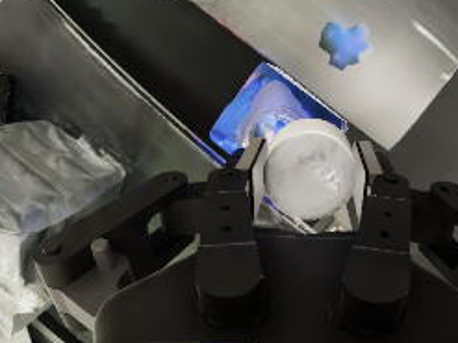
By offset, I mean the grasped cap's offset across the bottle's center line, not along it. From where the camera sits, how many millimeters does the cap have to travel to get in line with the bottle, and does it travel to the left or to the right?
20.1 mm, to the left
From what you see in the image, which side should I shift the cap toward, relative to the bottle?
The left
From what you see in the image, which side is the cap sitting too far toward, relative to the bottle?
The right
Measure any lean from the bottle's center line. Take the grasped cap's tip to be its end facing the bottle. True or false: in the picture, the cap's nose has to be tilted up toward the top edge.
False
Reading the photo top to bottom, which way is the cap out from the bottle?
Toward the bottom
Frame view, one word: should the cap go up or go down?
up
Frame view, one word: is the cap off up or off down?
down
